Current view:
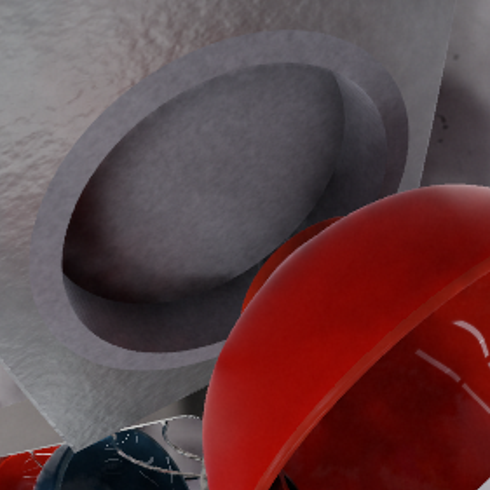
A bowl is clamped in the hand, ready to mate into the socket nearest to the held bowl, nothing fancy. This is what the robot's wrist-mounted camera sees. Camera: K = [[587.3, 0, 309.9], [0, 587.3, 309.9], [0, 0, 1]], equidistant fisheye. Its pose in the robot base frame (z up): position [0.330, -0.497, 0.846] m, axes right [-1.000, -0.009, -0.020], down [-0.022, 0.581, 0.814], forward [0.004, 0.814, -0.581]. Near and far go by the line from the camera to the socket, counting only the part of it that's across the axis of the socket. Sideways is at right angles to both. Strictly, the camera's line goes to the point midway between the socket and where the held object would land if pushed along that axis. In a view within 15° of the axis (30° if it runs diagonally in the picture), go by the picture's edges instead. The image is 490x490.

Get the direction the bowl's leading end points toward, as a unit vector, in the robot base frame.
[0.56, 0.14, -0.82]
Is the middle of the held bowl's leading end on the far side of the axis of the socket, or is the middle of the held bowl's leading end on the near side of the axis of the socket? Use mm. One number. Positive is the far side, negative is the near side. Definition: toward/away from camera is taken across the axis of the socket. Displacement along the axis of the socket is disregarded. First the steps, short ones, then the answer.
Leading end at [317, 291], socket at [240, 229]
Gap along the axis ≈ 7.7 mm
Pushed straight in, it lands at [303, 272]
Its miss has a component of 72.6 px to the far side
Scale that way ≈ 2.19 px/mm
Offset = 72.6 / 2.19 = 33.2 mm
Final answer: 33.2
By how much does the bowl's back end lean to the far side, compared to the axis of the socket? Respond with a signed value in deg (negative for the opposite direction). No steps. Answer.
-8
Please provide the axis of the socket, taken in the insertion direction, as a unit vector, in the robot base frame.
[0.55, -0.02, -0.83]
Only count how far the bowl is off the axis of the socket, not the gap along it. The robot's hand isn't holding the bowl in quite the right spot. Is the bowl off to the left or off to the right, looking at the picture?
It's off to the right.
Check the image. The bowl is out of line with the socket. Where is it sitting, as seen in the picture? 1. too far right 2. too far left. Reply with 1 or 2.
1
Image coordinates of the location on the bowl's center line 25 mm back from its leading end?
[371, 348]
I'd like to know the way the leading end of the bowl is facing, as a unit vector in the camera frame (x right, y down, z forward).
[-0.54, -0.60, 0.59]
